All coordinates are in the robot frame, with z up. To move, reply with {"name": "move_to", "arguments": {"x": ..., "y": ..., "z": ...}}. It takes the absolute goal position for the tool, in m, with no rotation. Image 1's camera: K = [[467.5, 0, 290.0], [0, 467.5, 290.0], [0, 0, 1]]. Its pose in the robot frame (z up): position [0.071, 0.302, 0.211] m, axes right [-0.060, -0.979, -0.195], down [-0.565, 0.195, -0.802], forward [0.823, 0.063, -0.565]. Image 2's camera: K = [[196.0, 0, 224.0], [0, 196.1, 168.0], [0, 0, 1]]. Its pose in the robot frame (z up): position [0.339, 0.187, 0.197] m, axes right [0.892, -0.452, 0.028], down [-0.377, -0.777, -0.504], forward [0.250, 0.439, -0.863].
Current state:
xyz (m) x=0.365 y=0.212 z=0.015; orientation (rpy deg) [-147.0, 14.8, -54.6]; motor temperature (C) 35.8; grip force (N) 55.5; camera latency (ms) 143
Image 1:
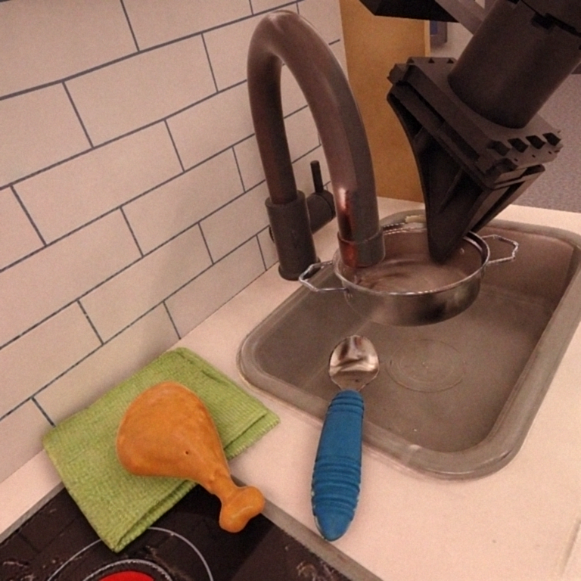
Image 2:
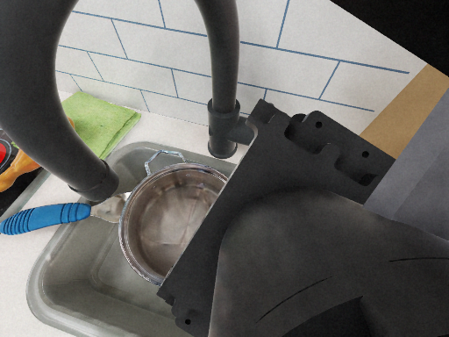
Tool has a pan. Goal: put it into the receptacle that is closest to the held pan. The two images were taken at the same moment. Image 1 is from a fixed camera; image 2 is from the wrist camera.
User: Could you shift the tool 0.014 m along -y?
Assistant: {"name": "move_to", "arguments": {"x": 0.365, "y": 0.198, "z": 0.015}}
